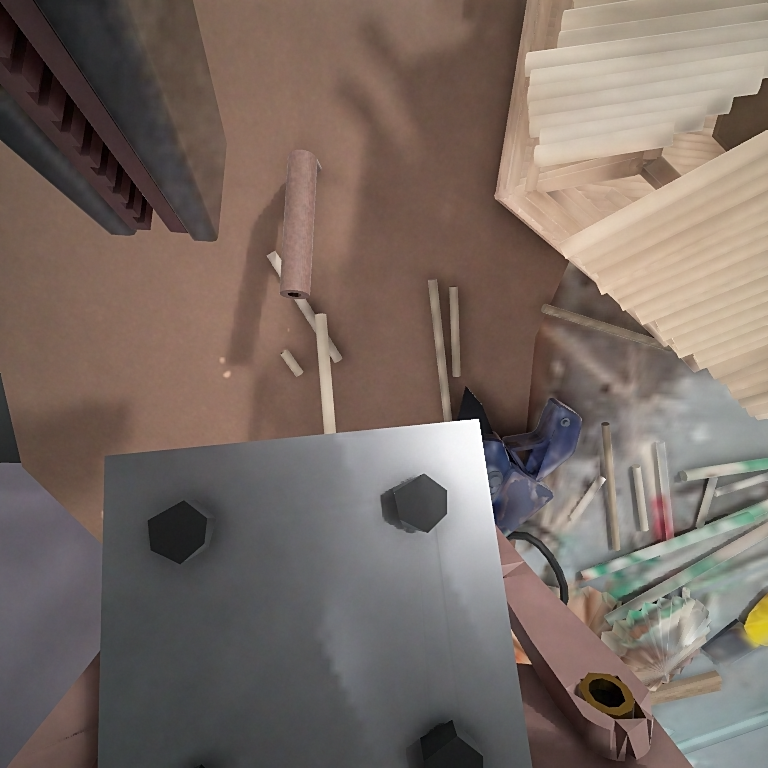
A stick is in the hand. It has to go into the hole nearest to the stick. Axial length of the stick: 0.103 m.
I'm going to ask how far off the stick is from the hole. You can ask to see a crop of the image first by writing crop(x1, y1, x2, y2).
crop(220, 270, 360, 410)
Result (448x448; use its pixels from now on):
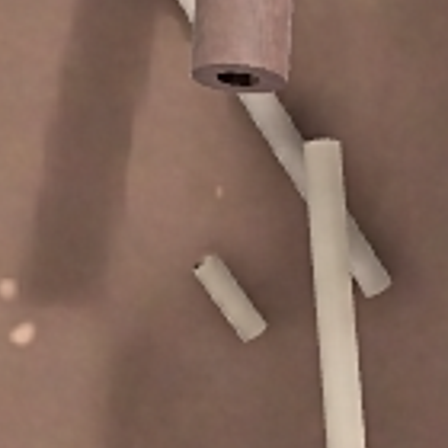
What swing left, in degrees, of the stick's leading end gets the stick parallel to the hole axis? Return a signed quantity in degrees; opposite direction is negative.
-7.3
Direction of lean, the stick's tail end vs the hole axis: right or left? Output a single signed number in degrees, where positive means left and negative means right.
-7.3
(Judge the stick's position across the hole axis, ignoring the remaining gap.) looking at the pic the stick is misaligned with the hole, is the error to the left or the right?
to the right
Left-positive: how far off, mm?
-9.9 mm
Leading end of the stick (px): [321, 144]
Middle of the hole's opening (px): [239, 79]
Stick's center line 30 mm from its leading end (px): [342, 397]
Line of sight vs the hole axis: 72.4°
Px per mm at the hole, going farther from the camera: 2.7
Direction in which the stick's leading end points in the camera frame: [-0.09, -0.99, 0.11]
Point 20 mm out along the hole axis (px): [229, 249]
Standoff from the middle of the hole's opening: 6.2 mm
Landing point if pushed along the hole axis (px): [324, 93]
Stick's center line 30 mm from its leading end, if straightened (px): [308, 397]
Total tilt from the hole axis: 7.3°
